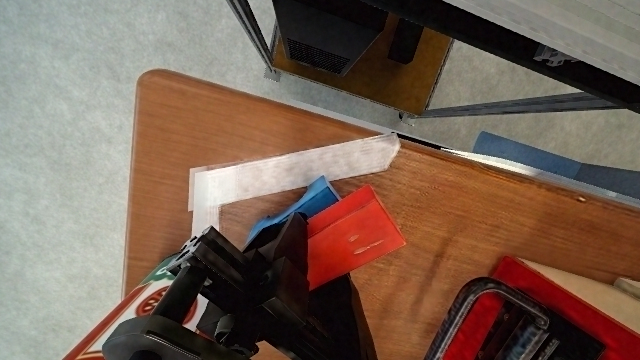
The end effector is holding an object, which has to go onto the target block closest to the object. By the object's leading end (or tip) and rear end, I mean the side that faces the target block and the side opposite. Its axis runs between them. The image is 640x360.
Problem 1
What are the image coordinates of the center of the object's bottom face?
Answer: [309, 245]
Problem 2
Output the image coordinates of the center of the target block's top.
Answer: [300, 235]
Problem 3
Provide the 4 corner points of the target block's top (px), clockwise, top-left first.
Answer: [242, 247], [328, 185], [357, 224], [275, 281]
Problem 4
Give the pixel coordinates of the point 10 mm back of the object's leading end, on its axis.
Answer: [308, 260]
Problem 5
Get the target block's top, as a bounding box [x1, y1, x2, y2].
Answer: [242, 185, 357, 281]
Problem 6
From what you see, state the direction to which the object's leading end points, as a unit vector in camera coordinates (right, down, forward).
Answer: [0.00, -0.42, 0.91]
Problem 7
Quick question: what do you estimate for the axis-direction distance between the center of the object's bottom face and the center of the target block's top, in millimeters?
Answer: 9.8
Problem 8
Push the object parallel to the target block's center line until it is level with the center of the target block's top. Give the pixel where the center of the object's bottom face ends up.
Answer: [308, 236]
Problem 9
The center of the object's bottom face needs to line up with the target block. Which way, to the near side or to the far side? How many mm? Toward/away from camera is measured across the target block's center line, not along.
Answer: 0.6 mm to the near side
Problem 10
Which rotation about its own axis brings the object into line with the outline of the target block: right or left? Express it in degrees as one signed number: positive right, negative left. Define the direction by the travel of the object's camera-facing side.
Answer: -1
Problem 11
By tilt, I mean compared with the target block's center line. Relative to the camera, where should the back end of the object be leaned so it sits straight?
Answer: Toward the camera
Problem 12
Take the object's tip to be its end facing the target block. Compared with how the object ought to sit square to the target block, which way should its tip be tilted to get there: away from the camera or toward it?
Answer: Away from the camera
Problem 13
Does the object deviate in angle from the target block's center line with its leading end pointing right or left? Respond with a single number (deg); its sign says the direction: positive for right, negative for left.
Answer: 5
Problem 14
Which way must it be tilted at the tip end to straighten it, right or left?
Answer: left
